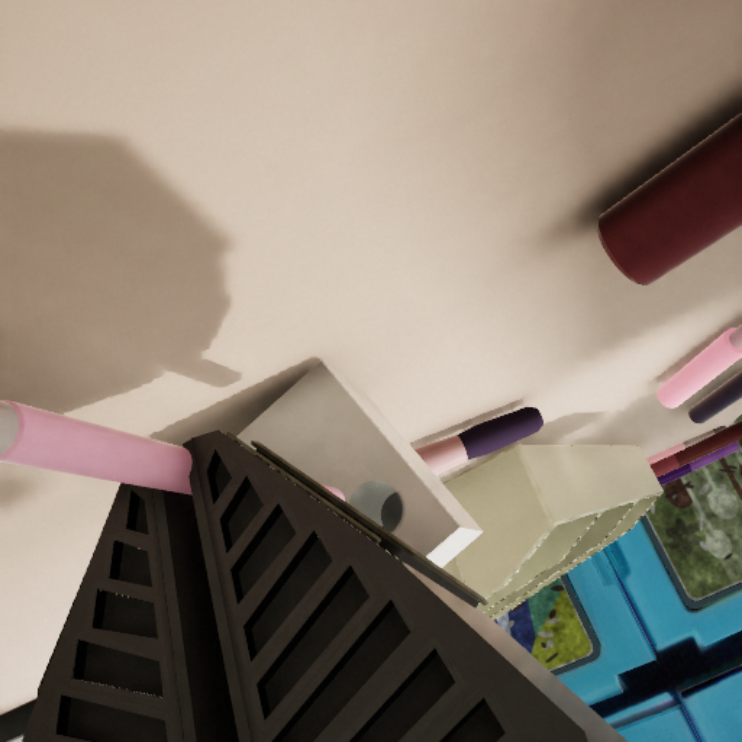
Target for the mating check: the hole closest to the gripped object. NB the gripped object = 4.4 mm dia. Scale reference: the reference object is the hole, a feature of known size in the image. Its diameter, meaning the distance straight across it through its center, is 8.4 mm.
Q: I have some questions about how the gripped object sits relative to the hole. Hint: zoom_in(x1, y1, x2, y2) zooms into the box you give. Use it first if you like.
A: zoom_in(250, 410, 450, 610)
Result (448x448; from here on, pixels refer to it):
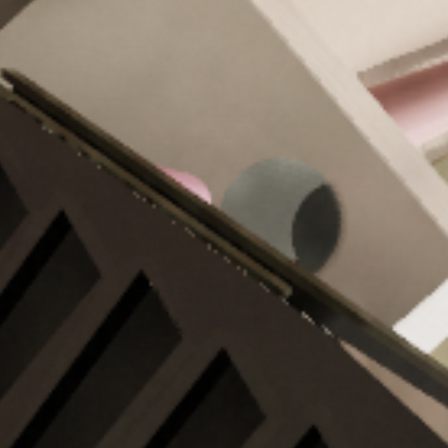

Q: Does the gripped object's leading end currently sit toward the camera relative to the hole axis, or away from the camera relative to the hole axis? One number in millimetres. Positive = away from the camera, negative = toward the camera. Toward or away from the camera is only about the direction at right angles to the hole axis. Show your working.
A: Leading end at [183, 208], hole at [279, 221]
Gap along the axis ≈ 5.9 mm
Pushed straight in, it lands at [209, 213]
Its miss has a component of 69.6 px away from the camera
Scale that way ≈ 14.51 px/mm
Offset = 69.6 / 14.51 = 4.8 mm
Final answer: +4.8
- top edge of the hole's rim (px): [291, 158]
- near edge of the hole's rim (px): [340, 232]
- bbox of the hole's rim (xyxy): [218, 157, 341, 285]
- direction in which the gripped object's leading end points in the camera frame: [0.34, 0.24, 0.91]
